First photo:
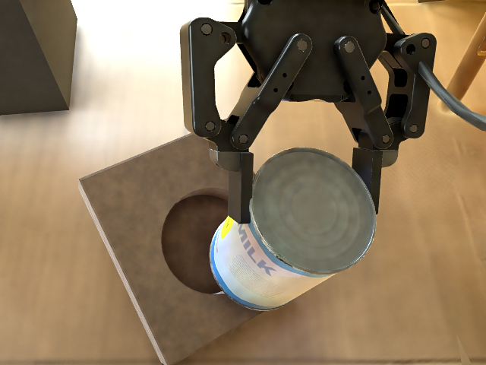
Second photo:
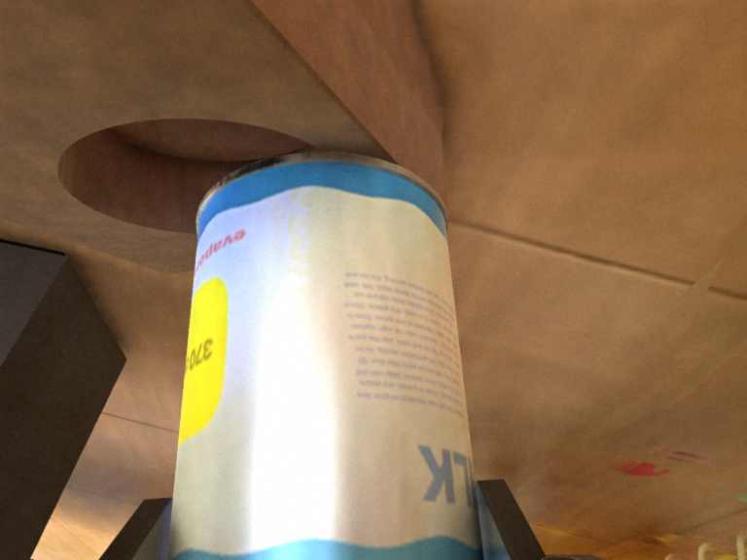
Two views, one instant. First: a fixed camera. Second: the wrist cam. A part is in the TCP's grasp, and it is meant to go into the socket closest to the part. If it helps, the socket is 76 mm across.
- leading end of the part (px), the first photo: [259, 258]
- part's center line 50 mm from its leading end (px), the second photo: [326, 390]
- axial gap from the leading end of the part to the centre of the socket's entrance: 7.9 mm
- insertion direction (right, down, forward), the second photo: [-0.06, -0.96, 0.26]
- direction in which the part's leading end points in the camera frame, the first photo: [-0.27, 0.41, 0.87]
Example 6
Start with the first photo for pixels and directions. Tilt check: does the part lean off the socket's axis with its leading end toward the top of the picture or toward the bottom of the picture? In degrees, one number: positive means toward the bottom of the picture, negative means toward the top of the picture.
12
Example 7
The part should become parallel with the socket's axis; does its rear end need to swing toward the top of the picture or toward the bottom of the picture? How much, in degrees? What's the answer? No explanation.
down, 12 degrees
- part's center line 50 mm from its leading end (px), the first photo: [283, 236]
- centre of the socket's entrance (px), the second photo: [209, 188]
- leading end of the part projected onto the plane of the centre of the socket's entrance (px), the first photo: [256, 259]
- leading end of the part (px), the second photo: [324, 229]
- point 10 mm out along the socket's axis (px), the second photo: [209, 222]
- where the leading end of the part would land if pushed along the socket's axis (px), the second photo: [323, 204]
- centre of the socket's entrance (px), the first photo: [214, 239]
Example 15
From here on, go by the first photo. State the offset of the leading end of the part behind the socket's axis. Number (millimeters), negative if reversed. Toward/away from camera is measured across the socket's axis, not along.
25.9
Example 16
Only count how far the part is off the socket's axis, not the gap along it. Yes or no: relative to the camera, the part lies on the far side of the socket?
Yes
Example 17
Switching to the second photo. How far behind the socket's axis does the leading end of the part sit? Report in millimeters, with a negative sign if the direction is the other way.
11.1
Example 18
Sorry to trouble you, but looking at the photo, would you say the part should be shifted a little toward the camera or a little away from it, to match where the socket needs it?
toward
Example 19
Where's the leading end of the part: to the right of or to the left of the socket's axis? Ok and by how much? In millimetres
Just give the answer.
right, 32.4 mm
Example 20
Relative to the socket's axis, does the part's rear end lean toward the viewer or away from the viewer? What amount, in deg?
toward, 12 degrees
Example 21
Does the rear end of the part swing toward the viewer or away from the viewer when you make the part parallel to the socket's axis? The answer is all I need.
away
